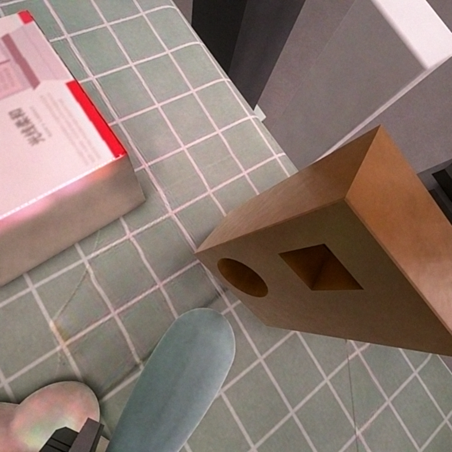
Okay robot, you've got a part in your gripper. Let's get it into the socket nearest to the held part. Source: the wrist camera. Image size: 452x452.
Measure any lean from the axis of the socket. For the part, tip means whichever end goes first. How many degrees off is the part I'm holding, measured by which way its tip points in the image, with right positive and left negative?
-3°
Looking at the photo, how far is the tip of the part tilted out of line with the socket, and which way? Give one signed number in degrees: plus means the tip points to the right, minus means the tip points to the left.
-3°
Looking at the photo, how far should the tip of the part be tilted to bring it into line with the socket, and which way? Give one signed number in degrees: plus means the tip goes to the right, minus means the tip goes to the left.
3°
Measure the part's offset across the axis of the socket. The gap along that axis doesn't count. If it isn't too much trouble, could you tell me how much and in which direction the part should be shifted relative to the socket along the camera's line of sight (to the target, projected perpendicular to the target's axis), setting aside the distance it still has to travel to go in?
6.9 mm away from the camera
